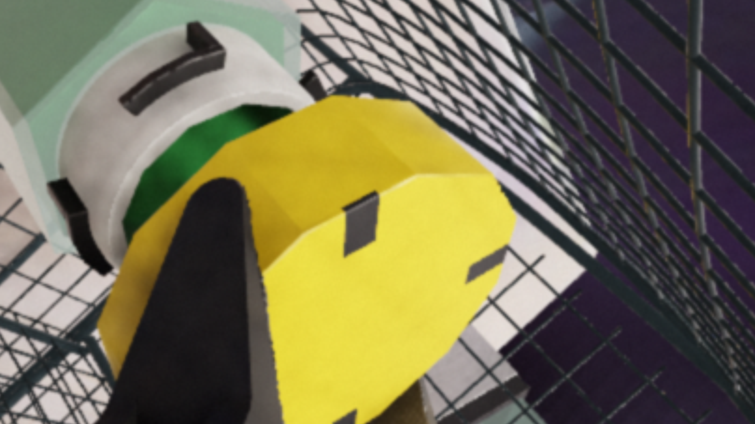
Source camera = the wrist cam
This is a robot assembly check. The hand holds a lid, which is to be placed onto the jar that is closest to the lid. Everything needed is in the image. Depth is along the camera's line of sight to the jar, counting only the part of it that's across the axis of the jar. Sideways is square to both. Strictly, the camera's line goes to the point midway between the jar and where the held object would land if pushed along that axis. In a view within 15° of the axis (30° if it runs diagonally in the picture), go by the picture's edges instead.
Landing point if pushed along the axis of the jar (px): [217, 182]
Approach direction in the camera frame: [-0.54, -0.64, 0.54]
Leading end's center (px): [283, 262]
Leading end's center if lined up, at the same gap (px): [290, 276]

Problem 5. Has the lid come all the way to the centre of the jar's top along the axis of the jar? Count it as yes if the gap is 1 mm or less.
No
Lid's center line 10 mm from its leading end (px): [319, 305]

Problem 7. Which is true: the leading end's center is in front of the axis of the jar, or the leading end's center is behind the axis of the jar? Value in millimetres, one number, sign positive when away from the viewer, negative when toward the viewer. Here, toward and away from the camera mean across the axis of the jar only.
-4.8

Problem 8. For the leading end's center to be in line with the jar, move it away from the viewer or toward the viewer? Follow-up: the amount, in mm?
4.8 mm away
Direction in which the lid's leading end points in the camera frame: [-0.55, -0.64, 0.54]
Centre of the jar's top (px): [225, 197]

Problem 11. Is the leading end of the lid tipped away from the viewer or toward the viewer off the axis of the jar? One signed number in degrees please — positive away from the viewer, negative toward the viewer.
0
